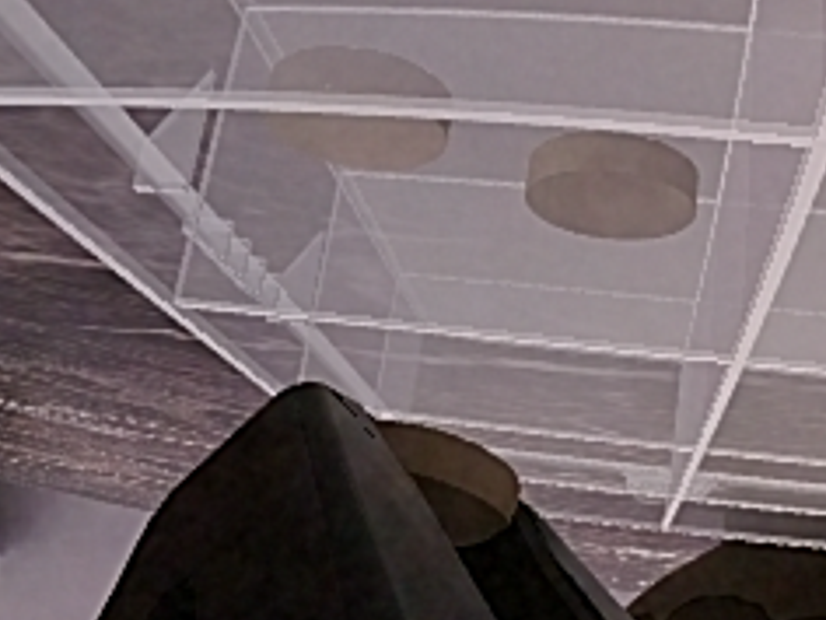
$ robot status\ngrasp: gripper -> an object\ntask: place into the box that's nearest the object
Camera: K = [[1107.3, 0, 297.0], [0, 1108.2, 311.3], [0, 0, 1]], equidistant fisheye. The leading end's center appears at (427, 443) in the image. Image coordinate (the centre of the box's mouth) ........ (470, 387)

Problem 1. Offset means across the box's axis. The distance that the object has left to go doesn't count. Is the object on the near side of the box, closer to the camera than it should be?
Yes
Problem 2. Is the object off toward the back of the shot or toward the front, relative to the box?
Toward the front
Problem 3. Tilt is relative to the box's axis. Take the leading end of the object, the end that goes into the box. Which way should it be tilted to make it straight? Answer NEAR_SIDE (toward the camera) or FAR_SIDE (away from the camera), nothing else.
NEAR_SIDE
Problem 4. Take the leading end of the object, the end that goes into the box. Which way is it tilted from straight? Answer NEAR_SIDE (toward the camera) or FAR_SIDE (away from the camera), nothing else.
FAR_SIDE
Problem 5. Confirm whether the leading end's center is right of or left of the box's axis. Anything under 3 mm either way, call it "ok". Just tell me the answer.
ok
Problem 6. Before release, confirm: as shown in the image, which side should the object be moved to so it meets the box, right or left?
Right
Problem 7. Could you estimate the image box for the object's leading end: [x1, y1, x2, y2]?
[332, 396, 525, 484]
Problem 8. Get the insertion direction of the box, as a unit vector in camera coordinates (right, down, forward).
[0.18, -0.95, 0.26]
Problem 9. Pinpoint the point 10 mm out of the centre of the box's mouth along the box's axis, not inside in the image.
(445, 545)
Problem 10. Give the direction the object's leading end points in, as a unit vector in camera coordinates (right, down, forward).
[0.28, -0.85, 0.45]
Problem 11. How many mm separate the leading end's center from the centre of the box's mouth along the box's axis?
4.4 mm
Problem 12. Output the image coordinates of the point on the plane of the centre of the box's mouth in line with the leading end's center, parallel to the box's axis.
(439, 373)
